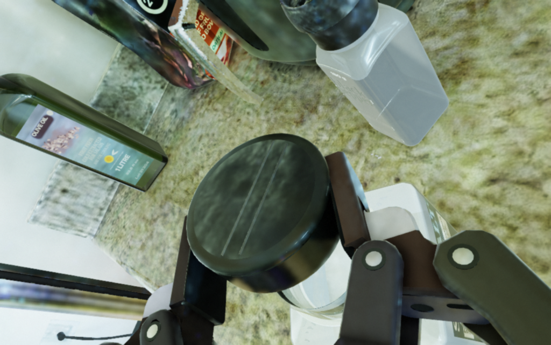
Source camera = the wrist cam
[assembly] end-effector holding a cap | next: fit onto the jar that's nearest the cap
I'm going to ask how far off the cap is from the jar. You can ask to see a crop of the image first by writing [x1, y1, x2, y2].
[150, 85, 410, 345]
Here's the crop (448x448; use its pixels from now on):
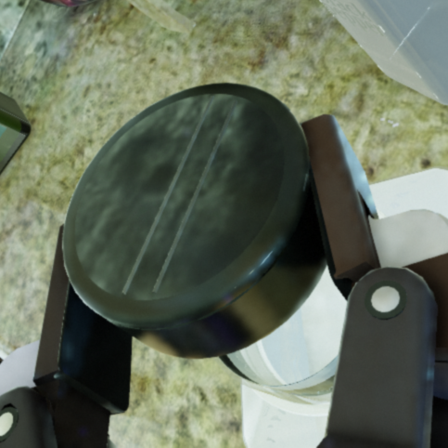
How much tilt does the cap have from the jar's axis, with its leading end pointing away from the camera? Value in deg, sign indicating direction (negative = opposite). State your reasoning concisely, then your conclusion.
Leading end at (217, 233)
10 mm back along its center line: (195, 210)
If it were straight, that would be at (188, 220)
The difference has a component of 2.3 px closer to the camera
At about 3.43 px/mm, that's 2.3 / 3.43 = 0.7 mm
Its tail end leans asin(0.7 / 10) = 4° that way, so its leading end points farther from the camera
=> 4
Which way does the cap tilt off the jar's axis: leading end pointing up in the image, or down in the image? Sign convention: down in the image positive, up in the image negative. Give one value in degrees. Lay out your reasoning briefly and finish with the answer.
Leading end at (217, 233)
10 mm back along its center line: (195, 210)
If it were straight, that would be at (188, 220)
The difference has a component of 11.4 px up in the image
At about 4.87 px/mm, that's 11.4 / 4.87 = 2.3 mm
Its tail end leans asin(2.3 / 10) = 13° that way, so its leading end points down in the image
=> 13
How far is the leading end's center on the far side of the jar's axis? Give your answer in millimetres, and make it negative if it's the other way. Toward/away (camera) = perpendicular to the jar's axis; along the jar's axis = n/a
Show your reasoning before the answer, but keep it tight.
Leading end at (217, 233), jar at (276, 281)
Gap along the axis ≈ 20.2 mm
Pushed straight on, it lands at (268, 257)
Its miss has a component of 16.7 px farther from the camera
Scale that way ≈ 3.44 px/mm
Offset = 16.7 / 3.44 = 4.9 mm
=> 4.9
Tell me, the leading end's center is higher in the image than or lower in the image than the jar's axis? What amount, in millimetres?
higher, 4.3 mm
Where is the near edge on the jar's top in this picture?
(365, 323)
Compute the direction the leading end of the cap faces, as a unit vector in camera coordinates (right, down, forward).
[0.45, 0.57, 0.69]
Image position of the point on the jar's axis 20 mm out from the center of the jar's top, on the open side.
(225, 259)
